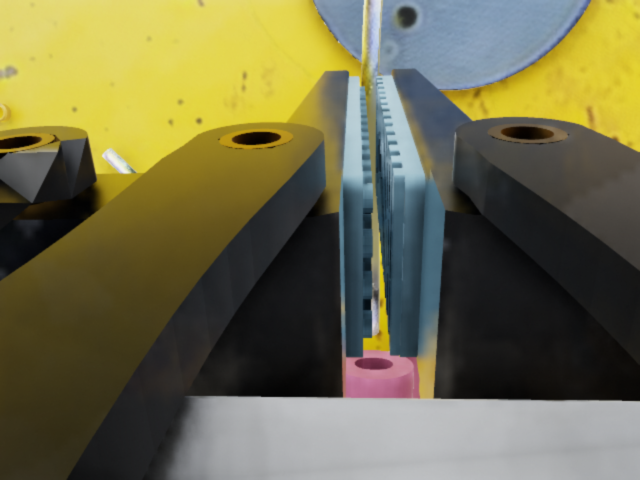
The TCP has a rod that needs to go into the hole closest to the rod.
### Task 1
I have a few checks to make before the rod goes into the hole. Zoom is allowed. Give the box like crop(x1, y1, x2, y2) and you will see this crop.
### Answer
crop(290, 180, 500, 390)
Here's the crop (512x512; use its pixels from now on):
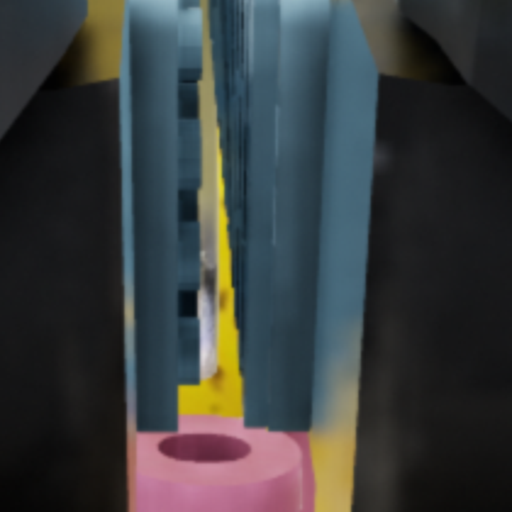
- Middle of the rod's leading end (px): [199, 372]
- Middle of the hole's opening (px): [204, 447]
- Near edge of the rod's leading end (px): [198, 382]
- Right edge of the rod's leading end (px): [217, 372]
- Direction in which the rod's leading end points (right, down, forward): [0.02, 0.91, 0.42]
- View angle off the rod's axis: 56°
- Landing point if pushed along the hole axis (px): [196, 461]

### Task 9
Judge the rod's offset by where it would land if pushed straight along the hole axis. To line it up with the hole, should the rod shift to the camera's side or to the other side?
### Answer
the other side

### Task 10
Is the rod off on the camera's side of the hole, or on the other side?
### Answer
the camera's side

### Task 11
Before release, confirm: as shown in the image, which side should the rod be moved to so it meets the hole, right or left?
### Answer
Right

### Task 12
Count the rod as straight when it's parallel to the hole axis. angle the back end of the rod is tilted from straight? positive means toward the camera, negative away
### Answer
+16°

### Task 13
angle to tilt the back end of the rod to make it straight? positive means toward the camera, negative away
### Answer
-16°
